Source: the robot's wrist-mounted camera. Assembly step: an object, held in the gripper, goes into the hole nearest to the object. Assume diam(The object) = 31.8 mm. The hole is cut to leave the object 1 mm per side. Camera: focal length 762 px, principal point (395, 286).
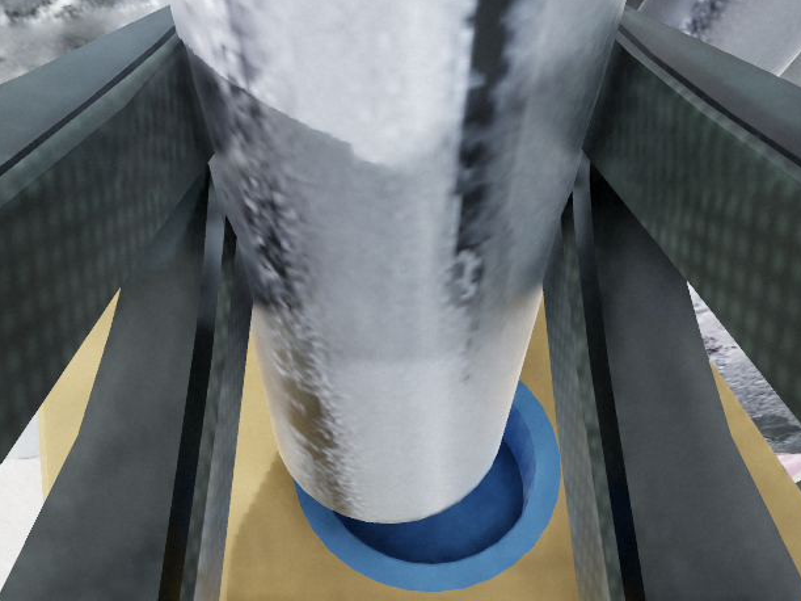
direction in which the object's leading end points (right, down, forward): [-0.02, 0.61, 0.79]
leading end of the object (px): (388, 412)
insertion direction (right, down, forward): [-0.02, 0.61, 0.79]
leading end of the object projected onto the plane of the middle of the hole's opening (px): (387, 456)
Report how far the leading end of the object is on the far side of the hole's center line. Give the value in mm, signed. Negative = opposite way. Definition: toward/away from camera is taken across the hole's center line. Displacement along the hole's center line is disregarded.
-1
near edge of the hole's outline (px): (421, 564)
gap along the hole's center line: 14 mm
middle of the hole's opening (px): (426, 453)
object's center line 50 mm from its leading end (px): (393, 141)
